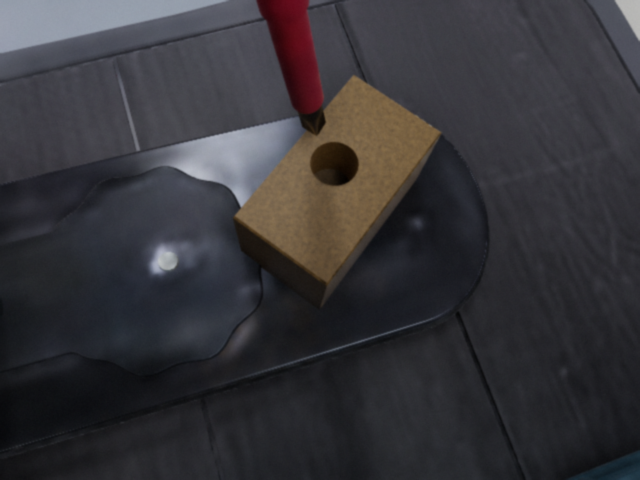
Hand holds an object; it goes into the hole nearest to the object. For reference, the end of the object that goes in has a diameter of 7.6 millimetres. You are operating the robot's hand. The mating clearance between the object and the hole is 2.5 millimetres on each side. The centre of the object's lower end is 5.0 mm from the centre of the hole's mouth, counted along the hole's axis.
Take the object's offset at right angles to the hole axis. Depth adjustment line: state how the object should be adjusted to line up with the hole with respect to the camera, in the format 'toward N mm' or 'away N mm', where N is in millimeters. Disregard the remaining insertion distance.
toward 5.0 mm
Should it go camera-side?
Yes.
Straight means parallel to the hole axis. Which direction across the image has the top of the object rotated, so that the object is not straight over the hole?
Left
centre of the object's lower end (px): (316, 133)
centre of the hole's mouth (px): (334, 163)
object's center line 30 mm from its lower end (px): (298, 59)
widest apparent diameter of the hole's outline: 48 px
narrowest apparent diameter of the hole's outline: 43 px
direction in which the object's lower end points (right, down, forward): [0.11, 0.33, 0.94]
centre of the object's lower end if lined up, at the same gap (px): (336, 155)
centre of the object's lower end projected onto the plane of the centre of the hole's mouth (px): (315, 143)
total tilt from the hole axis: 10°
